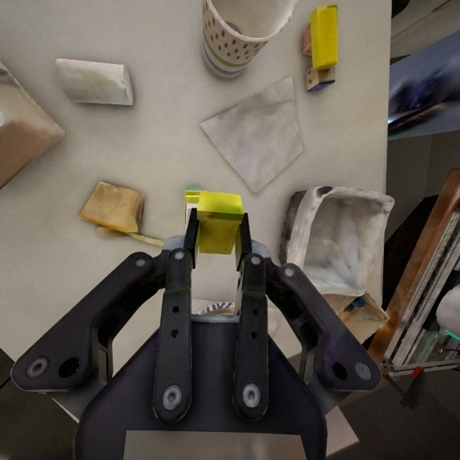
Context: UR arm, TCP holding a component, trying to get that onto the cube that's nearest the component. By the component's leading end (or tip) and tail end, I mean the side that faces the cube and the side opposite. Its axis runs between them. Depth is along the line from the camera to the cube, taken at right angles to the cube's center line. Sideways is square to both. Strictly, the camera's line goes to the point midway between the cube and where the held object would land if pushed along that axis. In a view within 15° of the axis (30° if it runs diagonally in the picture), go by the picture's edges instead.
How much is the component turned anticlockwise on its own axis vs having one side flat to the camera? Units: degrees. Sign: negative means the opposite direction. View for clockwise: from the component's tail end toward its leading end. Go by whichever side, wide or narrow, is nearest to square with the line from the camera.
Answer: -3

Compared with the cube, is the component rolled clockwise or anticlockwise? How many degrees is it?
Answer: 1 degree anticlockwise

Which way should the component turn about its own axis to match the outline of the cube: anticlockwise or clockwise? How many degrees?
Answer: 1 degree clockwise

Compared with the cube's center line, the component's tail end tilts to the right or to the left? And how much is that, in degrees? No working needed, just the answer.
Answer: 16 degrees left

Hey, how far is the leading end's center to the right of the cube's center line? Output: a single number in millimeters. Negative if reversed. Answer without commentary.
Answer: 11

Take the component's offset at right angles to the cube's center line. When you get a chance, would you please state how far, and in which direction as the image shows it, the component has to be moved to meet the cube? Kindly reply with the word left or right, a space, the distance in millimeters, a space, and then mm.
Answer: left 11 mm

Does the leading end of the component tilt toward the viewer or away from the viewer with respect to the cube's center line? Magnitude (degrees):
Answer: 13 degrees toward

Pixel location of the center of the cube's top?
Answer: [202, 224]

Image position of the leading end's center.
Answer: [217, 226]

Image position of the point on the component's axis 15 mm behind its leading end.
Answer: [217, 237]

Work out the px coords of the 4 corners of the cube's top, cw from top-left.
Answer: [186, 208], [219, 209], [217, 239], [185, 239]

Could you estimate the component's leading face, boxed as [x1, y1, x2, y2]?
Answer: [199, 190, 240, 254]

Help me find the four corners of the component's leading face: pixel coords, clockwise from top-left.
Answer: [200, 190], [240, 194], [230, 254], [199, 252]

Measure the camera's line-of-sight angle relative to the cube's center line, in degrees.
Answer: 17

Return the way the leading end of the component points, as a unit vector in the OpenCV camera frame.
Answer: [-0.04, -0.58, 0.82]

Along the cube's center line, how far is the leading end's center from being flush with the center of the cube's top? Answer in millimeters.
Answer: Unclear at this size: probably 7 to 25 mm. A closer look would settle it.

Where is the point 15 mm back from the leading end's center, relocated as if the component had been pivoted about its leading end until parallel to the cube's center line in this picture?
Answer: [220, 231]
